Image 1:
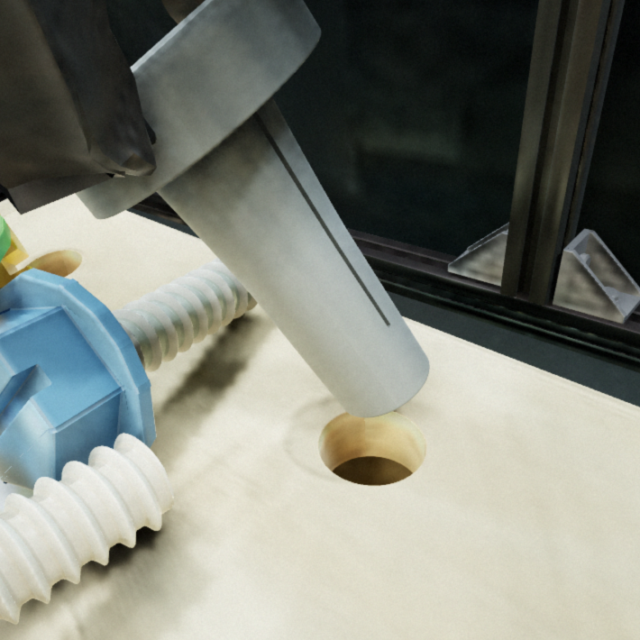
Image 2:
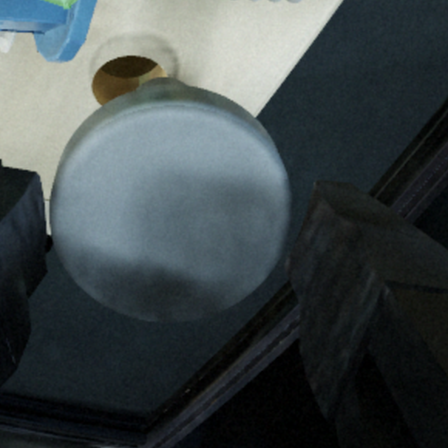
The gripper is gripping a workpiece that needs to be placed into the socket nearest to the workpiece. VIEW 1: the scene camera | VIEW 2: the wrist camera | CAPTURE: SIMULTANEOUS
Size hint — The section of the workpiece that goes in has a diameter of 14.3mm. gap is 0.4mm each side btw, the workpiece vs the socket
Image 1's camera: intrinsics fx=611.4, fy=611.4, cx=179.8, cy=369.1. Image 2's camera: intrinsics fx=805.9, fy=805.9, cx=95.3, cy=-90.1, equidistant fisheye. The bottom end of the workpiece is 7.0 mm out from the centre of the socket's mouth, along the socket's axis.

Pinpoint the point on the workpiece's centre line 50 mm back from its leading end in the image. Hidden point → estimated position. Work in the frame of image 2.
[170, 207]
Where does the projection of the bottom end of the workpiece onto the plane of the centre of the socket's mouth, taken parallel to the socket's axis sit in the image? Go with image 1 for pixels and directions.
[384, 415]
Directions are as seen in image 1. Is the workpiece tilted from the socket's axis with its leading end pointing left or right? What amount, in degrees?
right, 27 degrees
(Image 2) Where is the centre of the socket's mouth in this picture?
[130, 85]
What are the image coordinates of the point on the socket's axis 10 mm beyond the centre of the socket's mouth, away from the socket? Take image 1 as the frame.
[369, 395]
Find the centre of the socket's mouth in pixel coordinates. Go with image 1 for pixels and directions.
[370, 444]
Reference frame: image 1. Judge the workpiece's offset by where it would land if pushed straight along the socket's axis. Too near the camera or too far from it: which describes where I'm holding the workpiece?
Too far from it.
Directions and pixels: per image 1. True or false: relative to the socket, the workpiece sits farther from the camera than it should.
True
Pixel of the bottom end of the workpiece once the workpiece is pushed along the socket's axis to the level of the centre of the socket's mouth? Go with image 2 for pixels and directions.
[160, 88]
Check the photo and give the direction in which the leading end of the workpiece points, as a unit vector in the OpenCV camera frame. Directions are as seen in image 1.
[0.62, 0.68, 0.40]
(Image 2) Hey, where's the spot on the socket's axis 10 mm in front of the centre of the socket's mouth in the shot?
[132, 119]
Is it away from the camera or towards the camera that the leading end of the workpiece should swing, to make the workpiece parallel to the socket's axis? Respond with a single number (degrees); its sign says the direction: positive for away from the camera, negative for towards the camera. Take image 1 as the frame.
2
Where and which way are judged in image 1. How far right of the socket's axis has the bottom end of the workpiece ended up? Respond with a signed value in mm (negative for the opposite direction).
2.1
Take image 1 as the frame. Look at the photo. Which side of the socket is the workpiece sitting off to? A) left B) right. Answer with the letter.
B
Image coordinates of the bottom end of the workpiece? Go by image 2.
[163, 110]
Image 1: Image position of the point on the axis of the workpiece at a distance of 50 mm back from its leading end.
[175, 92]
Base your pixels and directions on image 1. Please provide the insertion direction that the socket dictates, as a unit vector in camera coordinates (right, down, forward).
[0.21, 0.75, 0.63]
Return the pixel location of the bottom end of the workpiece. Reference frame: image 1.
[384, 382]
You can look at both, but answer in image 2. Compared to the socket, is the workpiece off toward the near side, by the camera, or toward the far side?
Toward the far side, 1.4 mm.
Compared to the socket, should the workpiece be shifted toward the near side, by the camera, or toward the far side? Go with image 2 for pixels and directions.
Toward the near side, 1.4 mm.
